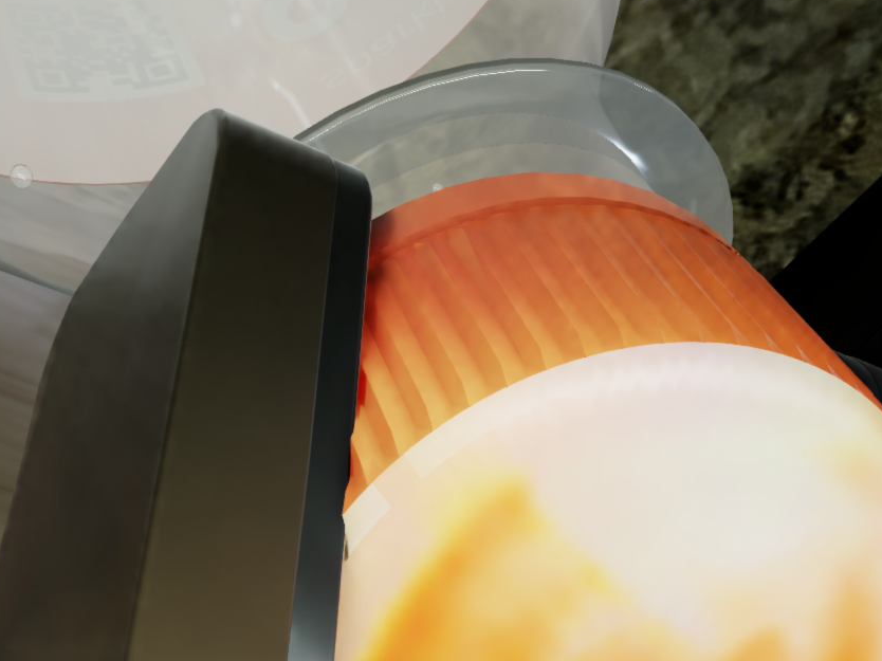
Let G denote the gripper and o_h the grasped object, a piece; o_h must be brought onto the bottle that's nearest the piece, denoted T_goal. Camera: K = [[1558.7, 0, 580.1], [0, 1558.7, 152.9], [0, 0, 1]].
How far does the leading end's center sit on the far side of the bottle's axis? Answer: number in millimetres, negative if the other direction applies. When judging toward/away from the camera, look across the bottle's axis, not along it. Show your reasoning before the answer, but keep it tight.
Leading end at (509, 458), bottle at (461, 338)
Gap along the axis ≈ 8.5 mm
Pushed straight on, it lands at (444, 338)
Its miss has a component of 8.0 px to the near side
Scale that way ≈ 12.33 px/mm
Offset = 8.0 / 12.33 = 0.6 mm
Answer: -0.6

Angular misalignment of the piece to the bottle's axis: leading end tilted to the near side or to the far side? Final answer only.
far side
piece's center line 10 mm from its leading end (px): (577, 581)
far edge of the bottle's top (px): (546, 493)
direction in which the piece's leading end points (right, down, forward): [-0.32, -0.35, 0.88]
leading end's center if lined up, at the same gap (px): (528, 457)
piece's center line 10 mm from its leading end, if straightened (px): (600, 624)
